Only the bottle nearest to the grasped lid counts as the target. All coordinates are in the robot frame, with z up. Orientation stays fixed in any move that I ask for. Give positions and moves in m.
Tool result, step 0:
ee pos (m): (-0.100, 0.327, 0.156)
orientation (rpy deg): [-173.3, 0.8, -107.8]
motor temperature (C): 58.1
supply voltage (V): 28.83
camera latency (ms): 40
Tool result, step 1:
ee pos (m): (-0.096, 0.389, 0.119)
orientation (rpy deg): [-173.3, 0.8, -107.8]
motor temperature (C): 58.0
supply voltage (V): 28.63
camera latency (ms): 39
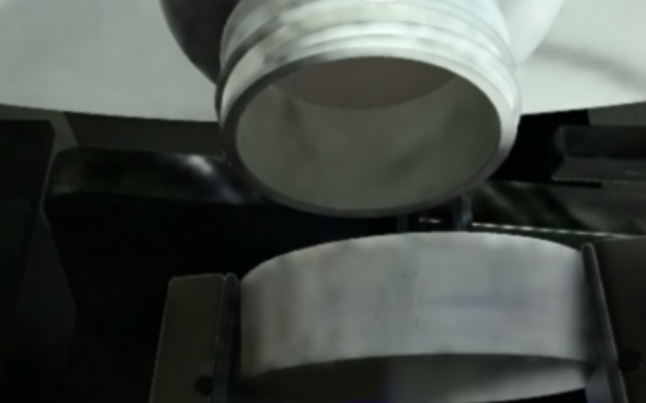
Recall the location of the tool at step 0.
(-0.100, 0.327, 0.156)
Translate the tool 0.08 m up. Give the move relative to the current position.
(0.000, 0.000, 0.080)
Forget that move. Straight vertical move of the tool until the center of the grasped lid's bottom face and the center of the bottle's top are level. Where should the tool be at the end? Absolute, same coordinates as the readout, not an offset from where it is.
(-0.096, 0.389, 0.103)
